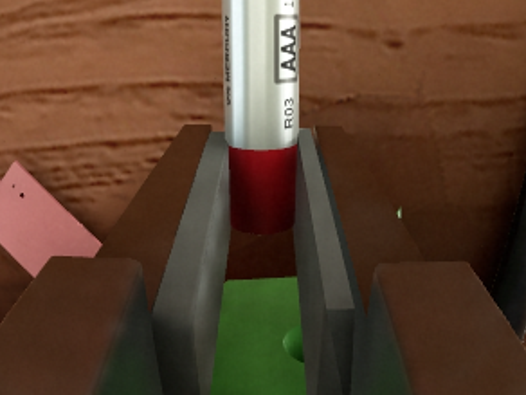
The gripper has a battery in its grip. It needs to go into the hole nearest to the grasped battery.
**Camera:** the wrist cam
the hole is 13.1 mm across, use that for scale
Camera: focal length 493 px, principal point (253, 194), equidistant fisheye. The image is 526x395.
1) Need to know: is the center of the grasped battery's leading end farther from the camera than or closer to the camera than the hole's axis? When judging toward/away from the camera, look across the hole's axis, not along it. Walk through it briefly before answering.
Leading end at (261, 228), hole at (327, 342)
Gap along the axis ≈ 15.9 mm
Pushed straight in, it lands at (262, 320)
Its miss has a component of 20.6 px farther from the camera
Scale that way ≈ 3.32 px/mm
Offset = 20.6 / 3.32 = 6.2 mm
So: Farther
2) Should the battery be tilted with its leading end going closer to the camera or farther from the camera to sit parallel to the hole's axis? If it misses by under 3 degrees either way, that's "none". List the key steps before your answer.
If it were straight, the battery would be seen about 71° from end-on
It's seen about 66° from end-on
Its back end leans 71 - 66 = 5° closer to the camera, so its leading end points farther from the camera
So: Closer
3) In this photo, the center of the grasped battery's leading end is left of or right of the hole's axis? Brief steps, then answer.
Leading end at (261, 228), hole at (327, 342)
Gap along the axis ≈ 15.9 mm
Pushed straight in, it lands at (262, 320)
Its miss has a component of 65.5 px left
Scale that way ≈ 6.44 px/mm
Offset = 65.5 / 6.44 = 10.2 mm
So: Left
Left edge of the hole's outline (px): (283, 341)
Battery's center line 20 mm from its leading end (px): (261, 93)
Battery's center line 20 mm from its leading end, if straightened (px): (260, 92)
